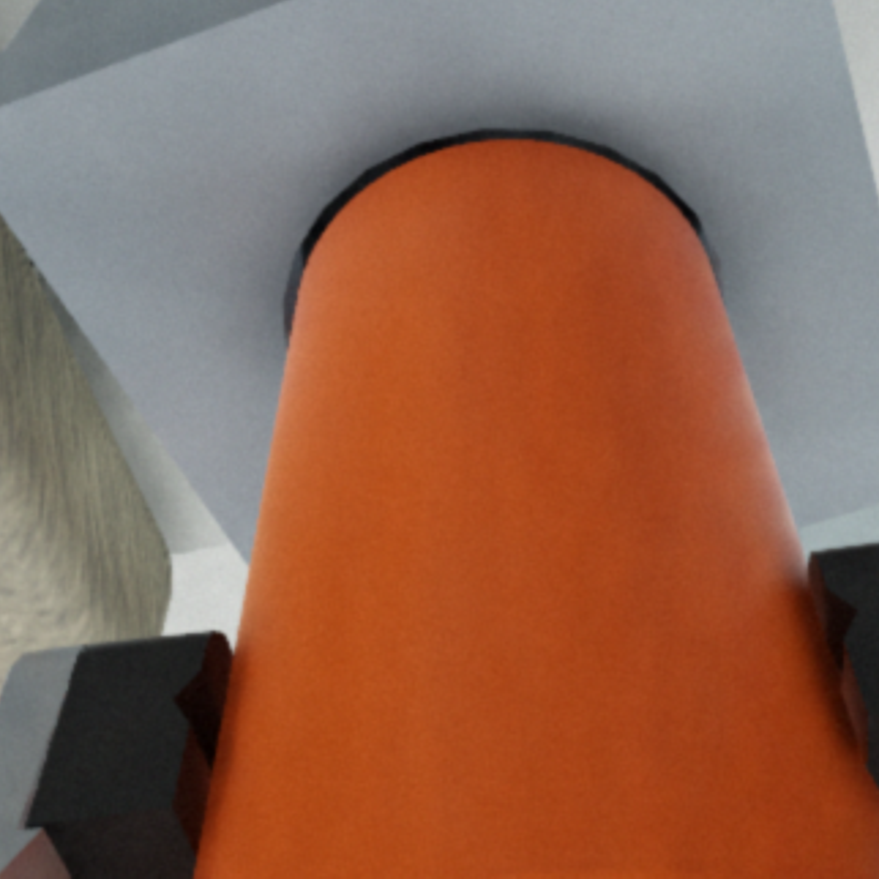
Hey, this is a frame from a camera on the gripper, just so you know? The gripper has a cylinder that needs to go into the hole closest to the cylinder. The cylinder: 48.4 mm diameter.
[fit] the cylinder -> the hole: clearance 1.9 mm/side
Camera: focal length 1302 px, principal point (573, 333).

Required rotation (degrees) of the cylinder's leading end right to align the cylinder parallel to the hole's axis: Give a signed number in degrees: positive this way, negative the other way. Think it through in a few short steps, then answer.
Leading end at (509, 327)
50 mm back along its center line: (532, 655)
If it were straight, that would be at (530, 663)
The difference has a component of 2.6 px right
At about 11.89 px/mm, that's 2.6 / 11.89 = 0.2 mm
Its rear end leans asin(0.2 / 50) = 0° that way
Answer: 0
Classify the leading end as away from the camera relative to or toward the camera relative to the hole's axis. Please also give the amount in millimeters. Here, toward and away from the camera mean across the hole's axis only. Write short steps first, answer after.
Leading end at (509, 327), hole at (507, 329)
Gap along the axis ≈ 3.6 mm
Pushed straight in, it lands at (508, 310)
Its miss has a component of 19.1 px toward the camera
Scale that way ≈ 6.97 px/mm
Offset = 19.1 / 6.97 = 2.7 mm
Answer: toward, 2.7 mm
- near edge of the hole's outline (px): (495, 127)
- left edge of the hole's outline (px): (284, 342)
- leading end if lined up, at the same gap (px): (508, 346)
